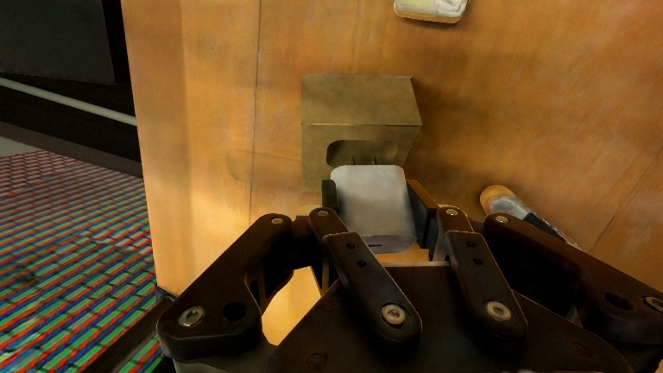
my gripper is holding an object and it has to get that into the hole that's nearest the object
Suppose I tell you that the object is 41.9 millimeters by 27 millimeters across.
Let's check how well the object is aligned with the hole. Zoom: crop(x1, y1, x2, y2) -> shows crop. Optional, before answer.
crop(290, 130, 490, 330)
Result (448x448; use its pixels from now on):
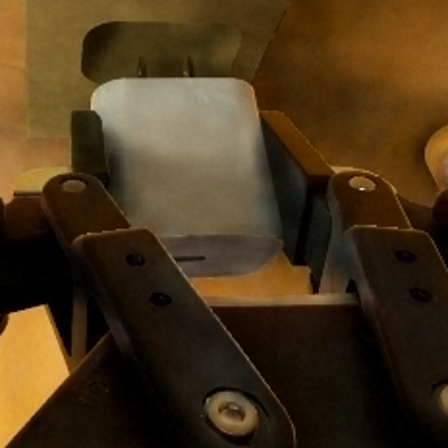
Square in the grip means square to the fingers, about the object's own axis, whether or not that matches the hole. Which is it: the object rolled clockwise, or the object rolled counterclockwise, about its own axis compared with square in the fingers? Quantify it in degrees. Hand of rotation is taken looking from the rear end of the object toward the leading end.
Counterclockwise, 1 deg
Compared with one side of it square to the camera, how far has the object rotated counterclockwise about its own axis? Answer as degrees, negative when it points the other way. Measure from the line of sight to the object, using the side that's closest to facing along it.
-12
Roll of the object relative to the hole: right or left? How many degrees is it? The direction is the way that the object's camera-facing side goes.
Left, 2 deg
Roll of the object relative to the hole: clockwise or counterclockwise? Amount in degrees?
Counterclockwise, 2 deg
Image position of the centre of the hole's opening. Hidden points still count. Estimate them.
[159, 55]
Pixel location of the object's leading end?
[163, 60]
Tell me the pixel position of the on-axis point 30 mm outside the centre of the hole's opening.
[169, 150]
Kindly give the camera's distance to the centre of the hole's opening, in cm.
18.1 cm
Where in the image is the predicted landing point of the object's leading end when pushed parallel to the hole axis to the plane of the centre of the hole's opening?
[163, 54]
